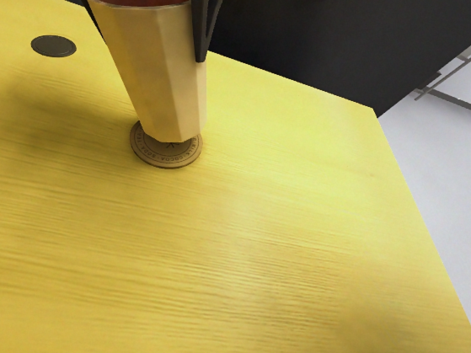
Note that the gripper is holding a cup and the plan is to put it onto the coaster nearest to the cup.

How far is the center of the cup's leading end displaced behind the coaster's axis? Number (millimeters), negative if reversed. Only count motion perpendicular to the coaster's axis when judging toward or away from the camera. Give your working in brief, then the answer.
Bottom at x=175, y=121, coaster at x=168, y=137
Gap along the axis ≈ 23.6 mm
Pushed straight on, it lands at x=175, y=135
Its miss has a component of 2.5 px away from the viewer
Scale that way ≈ 0.55 px/mm
Offset = 2.5 / 0.55 = 4.5 mm
So: 4.5

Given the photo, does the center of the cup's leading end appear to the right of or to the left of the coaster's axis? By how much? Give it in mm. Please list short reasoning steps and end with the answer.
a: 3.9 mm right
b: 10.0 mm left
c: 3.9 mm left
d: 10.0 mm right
Bottom at x=175, y=121, coaster at x=168, y=137
Gap along the axis ≈ 23.6 mm
Pushed straight on, it lands at x=175, y=135
Its miss has a component of 7.4 px to the right
Scale that way ≈ 0.74 px/mm
Offset = 7.4 / 0.74 = 10.0 mm
So: d

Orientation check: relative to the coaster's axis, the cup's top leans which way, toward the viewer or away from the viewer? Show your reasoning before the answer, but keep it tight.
If it were straight, the cup would be seen about 49° from end-on
It's seen about 55° from end-on
Its top leans 55 - 49 = 6° away from the viewer, so its bottom points toward the viewer
So: Away

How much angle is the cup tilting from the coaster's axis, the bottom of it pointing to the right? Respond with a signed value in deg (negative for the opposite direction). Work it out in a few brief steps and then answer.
Bottom at x=175, y=121
50 mm back along its center line: x=165, y=76
If it were straight, that would be at x=175, y=79
The difference has a component of 9.5 px to the left
At about 1.04 px/mm, that's 9.5 / 1.04 = 9.1 mm
Its top leans asin(9.1 / 50) = 10° that way, so its bottom points to the right
So: 10

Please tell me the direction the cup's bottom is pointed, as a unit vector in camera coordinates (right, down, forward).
[-0.02, 0.48, 0.88]
